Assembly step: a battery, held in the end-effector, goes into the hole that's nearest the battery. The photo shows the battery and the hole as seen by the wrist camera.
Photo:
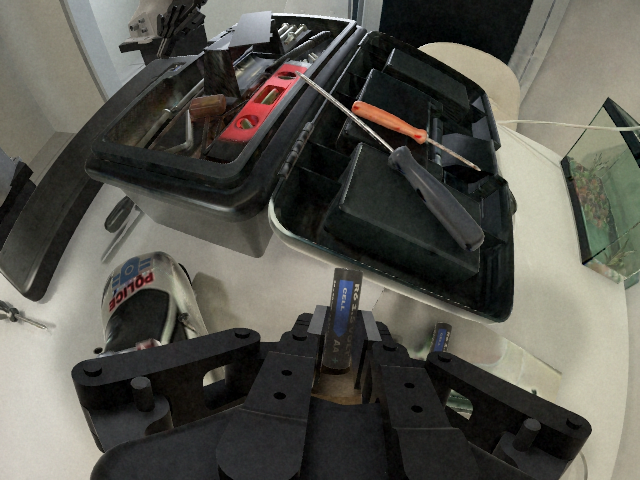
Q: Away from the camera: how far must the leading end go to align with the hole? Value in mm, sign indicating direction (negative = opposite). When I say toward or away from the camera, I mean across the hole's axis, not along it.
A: 2.8
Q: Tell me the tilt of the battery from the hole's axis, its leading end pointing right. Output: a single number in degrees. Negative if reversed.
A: -1
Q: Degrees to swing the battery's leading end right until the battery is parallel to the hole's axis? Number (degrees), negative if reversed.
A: 1
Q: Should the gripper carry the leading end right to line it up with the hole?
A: No
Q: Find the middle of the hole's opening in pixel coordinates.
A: (330, 367)
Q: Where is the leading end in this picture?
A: (335, 366)
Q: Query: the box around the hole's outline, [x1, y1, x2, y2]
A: [311, 360, 350, 375]
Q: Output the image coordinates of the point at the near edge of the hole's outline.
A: (329, 374)
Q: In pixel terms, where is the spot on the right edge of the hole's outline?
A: (350, 369)
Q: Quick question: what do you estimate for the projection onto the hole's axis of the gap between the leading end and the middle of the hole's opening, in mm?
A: 2.1 mm
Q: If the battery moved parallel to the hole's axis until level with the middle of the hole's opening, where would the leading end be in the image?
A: (334, 369)
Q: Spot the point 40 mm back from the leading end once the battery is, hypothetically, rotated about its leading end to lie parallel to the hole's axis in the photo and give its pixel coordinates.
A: (344, 288)
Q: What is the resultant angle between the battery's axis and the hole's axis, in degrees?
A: 2 degrees
